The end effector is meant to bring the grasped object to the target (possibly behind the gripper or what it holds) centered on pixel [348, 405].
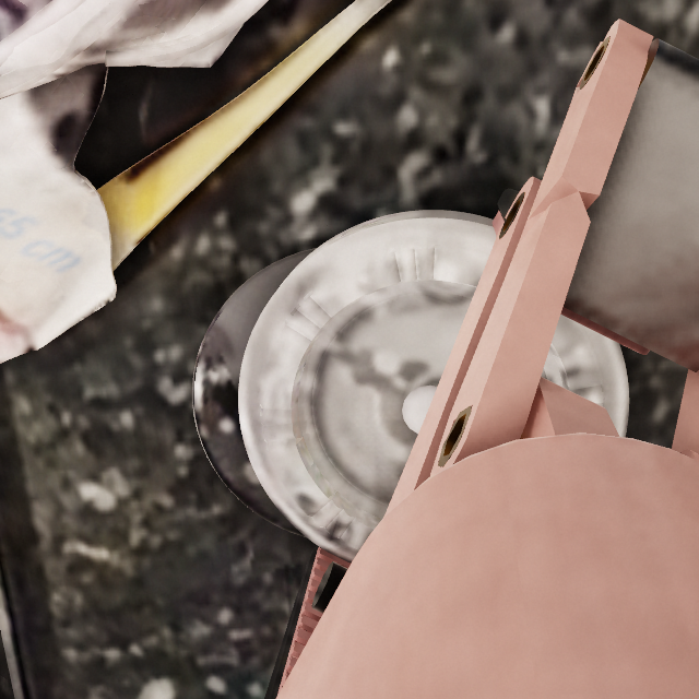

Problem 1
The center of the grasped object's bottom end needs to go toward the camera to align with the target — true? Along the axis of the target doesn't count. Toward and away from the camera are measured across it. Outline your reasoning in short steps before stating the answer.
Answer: Leading end at (429, 392), target at (348, 405)
Gap along the axis ≈ 4.6 mm
Pushed straight on, it lands at (428, 385)
Its miss has a component of 16.3 px toward the camera
Scale that way ≈ 4.32 px/mm
Offset = 16.3 / 4.32 = 3.8 mm
So: no

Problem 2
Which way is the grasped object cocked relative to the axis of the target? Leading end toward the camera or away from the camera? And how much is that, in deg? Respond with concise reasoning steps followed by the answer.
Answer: If it were straight, the grasped object would be seen about 19° from end-on
It's seen about 20° from end-on
Its back end leans 20 - 19 = 1° away from the camera, so its leading end points toward the camera
So: 1° toward

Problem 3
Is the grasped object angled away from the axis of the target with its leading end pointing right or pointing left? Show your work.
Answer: Leading end at (429, 392)
10 mm back along its center line: (429, 409)
If it were straight, that would be at (432, 408)
The difference has a component of 3.3 px left
At about 4.98 px/mm, that's 3.3 / 4.98 = 0.7 mm
Its back end leans asin(0.7 / 10) = 4° that way, so its leading end points right
So: right
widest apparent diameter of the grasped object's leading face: 366 px
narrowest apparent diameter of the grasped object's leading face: 342 px
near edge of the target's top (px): (338, 250)
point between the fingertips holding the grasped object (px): (444, 391)
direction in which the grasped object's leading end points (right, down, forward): [0.09, -0.30, 0.95]
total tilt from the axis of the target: 4°
